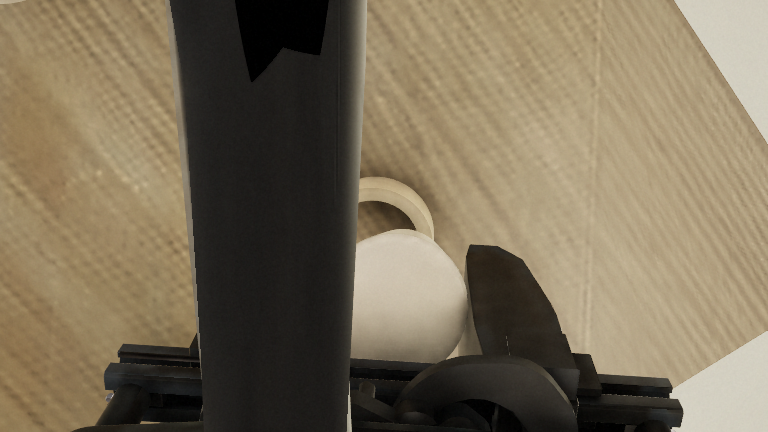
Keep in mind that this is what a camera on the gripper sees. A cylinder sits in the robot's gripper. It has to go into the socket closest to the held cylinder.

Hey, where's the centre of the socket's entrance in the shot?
(373, 246)
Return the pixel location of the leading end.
(402, 275)
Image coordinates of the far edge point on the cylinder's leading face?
(393, 320)
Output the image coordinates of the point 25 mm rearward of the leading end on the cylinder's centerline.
(399, 281)
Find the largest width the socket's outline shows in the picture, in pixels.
95
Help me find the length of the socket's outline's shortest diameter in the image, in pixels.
89
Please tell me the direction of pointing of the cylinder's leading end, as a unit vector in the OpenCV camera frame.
[0.06, 0.00, 1.00]
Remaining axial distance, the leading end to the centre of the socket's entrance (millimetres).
20.6 mm
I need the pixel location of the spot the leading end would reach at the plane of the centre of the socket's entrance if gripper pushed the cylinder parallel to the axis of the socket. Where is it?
(405, 253)
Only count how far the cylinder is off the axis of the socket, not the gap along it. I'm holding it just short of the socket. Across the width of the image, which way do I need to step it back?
To the left.
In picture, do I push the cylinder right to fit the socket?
No
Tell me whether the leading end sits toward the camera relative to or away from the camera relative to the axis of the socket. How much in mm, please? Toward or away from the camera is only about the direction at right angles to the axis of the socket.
0.4 mm away
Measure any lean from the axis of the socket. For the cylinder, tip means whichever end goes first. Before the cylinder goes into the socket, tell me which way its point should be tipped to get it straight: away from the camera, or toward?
Toward
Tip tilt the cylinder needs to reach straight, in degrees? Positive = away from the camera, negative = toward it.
-17°
